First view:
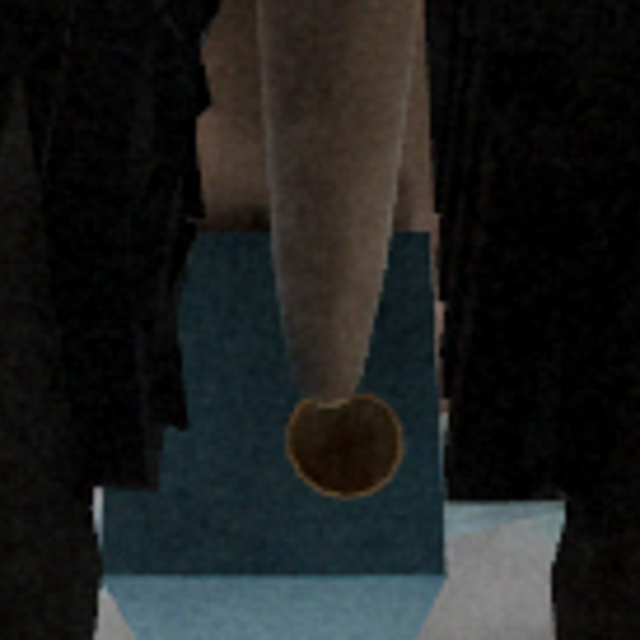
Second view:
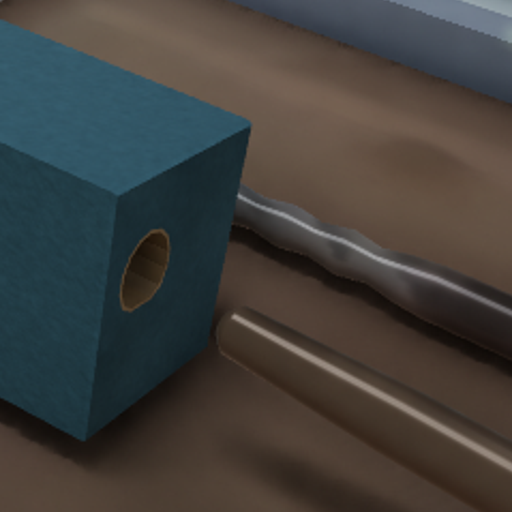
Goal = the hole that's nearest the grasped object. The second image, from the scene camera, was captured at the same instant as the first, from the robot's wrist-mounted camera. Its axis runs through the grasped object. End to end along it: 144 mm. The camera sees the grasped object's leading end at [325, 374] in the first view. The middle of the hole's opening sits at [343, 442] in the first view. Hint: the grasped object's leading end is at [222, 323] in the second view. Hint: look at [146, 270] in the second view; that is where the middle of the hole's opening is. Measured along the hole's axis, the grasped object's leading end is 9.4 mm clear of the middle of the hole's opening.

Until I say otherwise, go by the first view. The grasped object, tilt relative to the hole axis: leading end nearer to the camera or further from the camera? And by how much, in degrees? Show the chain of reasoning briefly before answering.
Leading end at [325, 374]
30 mm back along its center line: [331, 191]
If it were straight, that would be at [335, 227]
The difference has a component of 36.4 px further from the camera
At about 14.66 px/mm, that's 36.4 / 14.66 = 2.5 mm
Its tail end leans asin(2.5 / 30) = 5° that way, so its leading end points nearer to the camera
Answer: 5° nearer

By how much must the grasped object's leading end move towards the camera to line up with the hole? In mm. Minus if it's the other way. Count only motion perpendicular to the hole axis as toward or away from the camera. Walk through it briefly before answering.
The first view: leading end at [325, 374], hole at [343, 442]
The second view: leading end at [222, 323], hole at [146, 270]
Let g be the gap along the axis, d the offset away from the first view's camera, and s the offset to the right in the first view
s ≈ -1.9 mm
In the first view it looks 5.2 mm out along the axis: 0.27 g + 0.96 d + 0.02 s = 5.2
In the second view it looks 9.8 mm out along the axis: 0.91 g + 0.2 d - 0.38 s = 9.8
Solving: g = 9.4 mm, d = 2.8 mm
Answer: 2.8
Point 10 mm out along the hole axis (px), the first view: [347, 408]
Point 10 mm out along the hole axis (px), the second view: [224, 307]
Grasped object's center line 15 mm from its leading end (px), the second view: [341, 390]
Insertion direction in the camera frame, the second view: [-0.84, -0.44, 0.32]
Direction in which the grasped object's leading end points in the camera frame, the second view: [-0.83, -0.50, 0.26]
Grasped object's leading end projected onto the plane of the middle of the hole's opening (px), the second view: [150, 289]
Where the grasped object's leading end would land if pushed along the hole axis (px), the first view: [323, 408]
